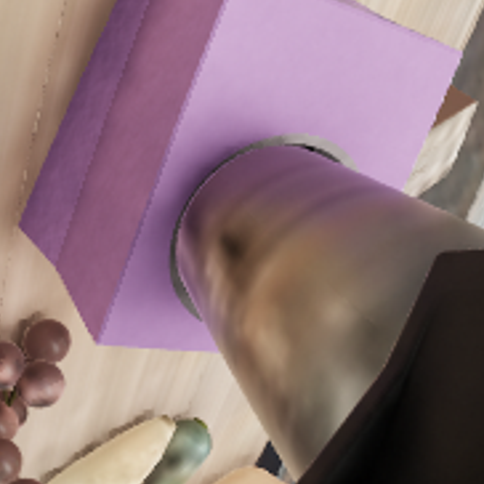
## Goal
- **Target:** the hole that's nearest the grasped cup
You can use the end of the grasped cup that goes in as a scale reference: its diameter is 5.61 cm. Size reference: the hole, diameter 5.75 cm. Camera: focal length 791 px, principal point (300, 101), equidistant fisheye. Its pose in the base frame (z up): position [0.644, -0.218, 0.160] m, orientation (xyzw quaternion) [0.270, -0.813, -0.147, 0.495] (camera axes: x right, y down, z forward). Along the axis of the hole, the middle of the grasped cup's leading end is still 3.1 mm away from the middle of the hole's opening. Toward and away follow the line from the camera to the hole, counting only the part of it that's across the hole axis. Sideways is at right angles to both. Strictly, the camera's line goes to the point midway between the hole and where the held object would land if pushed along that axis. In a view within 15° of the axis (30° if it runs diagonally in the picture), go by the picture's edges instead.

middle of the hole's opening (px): (273, 237)
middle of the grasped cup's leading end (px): (258, 228)
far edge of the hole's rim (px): (322, 285)
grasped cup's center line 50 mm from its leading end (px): (366, 327)
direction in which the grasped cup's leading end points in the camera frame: [-0.53, -0.34, 0.78]
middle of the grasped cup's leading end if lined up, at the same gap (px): (278, 243)
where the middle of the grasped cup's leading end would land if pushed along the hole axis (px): (253, 223)

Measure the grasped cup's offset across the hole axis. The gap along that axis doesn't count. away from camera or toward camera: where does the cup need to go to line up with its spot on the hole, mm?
away from camera, 9.2 mm

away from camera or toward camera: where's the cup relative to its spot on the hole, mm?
toward camera, 9.2 mm

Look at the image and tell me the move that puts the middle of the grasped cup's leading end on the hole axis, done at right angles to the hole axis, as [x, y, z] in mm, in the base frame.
[-8.4, 0.8, 3.8]

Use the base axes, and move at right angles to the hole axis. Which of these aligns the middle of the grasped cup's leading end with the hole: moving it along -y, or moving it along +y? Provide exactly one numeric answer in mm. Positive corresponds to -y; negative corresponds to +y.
-0.8

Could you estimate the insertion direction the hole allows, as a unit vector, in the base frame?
[-0.41, 0.00, -0.91]

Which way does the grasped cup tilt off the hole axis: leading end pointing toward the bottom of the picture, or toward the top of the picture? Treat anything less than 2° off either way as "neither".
neither
